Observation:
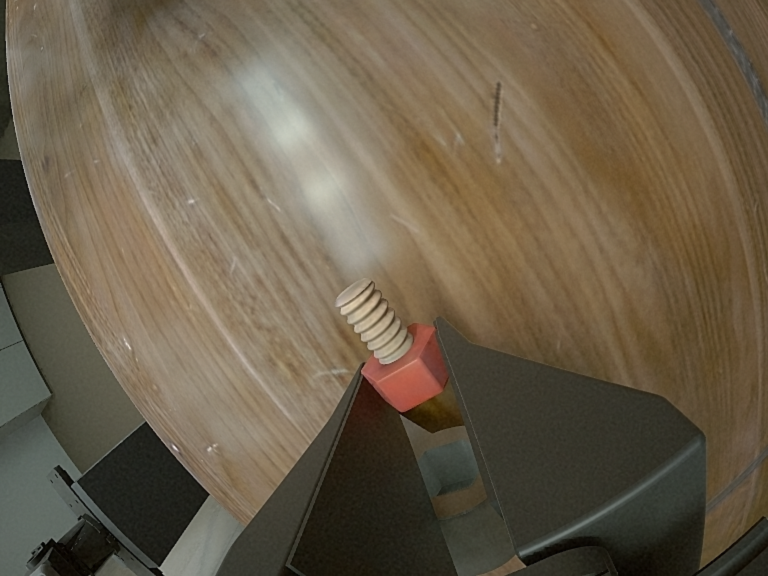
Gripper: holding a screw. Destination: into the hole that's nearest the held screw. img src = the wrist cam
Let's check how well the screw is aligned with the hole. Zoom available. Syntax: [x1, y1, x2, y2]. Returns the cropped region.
[230, 150, 630, 550]
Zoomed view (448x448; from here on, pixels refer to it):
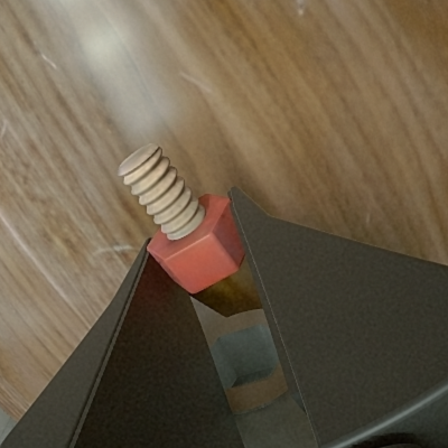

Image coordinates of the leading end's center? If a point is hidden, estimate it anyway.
(213, 258)

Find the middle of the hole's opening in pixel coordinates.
(242, 355)

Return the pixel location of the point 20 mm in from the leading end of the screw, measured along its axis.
(168, 200)

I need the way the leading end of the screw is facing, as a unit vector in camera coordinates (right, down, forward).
[0.57, 0.79, 0.24]

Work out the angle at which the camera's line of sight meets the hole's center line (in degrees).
49

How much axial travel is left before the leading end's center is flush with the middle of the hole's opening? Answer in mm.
31.6 mm

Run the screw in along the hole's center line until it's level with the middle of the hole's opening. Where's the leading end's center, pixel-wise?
(249, 345)

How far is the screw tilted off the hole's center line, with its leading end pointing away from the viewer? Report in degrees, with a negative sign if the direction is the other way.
4

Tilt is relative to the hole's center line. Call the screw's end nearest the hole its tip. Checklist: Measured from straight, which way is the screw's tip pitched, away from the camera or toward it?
The tip is pitched 4° away from the camera.

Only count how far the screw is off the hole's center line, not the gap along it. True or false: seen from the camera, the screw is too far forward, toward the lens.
False

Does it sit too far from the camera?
Yes.

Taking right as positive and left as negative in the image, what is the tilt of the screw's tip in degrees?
13°

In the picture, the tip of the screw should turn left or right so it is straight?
left

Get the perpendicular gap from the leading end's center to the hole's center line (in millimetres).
4.1
